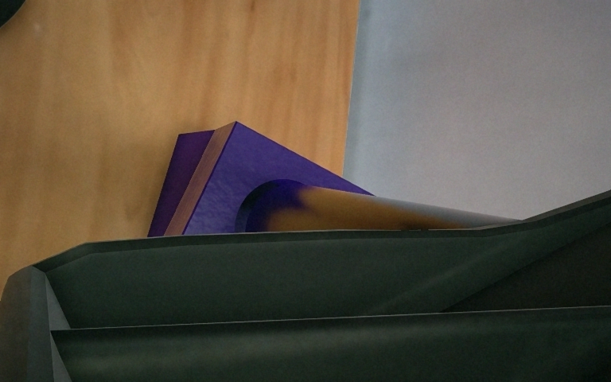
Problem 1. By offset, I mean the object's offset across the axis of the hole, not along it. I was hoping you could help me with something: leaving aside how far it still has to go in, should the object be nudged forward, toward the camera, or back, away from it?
back
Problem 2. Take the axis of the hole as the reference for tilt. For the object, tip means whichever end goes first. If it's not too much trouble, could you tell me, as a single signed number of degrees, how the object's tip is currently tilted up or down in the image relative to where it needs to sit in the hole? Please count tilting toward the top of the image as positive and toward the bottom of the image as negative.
+4°
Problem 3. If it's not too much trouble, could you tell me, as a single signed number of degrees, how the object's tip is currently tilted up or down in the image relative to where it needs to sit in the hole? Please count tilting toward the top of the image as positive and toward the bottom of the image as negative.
+4°
